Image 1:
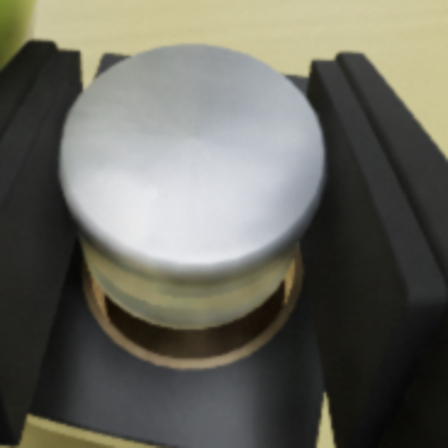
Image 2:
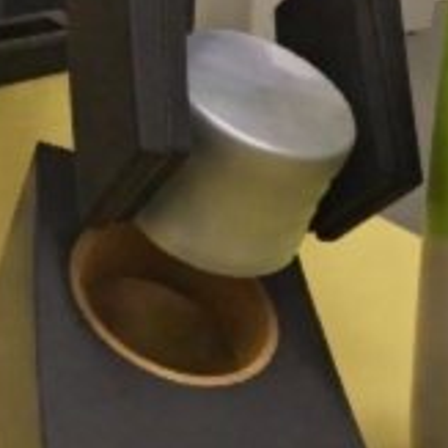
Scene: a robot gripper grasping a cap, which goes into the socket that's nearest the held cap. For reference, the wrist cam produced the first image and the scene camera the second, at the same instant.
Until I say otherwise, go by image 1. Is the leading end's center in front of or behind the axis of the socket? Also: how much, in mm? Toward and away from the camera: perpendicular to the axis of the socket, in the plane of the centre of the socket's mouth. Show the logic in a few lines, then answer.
Image 1: leading end at (188, 229), socket at (192, 261)
Image 2: leading end at (209, 211), socket at (176, 293)
Let g be the gap along the axis, d the offset away from image 1's camera, and s the offset to the right in image 1
s ≈ -0.1 mm
In image 1 it looks 4.4 mm out along the axis: 0.38 g + 0.93 d = 4.4
In image 2 it looks 12.9 mm out along the axis: 0.77 g - 0.48 d - 0.42 s = 12.9
Solving: g = 15.7 mm, d = -1.7 mm
=> In front, 1.7 mm
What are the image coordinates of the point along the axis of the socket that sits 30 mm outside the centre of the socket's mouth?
(183, 164)
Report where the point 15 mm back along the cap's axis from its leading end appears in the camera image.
(191, 174)
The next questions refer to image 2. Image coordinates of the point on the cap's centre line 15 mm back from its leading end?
(245, 129)
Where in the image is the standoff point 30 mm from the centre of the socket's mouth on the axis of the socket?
(253, 142)
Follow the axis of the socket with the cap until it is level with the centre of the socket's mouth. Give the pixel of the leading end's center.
(173, 285)
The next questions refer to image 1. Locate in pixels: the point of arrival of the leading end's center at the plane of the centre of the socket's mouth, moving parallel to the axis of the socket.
(192, 271)
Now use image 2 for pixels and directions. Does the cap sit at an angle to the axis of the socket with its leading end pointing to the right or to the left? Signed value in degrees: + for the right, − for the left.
3
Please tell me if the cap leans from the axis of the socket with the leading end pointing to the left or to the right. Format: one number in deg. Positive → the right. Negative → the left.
3
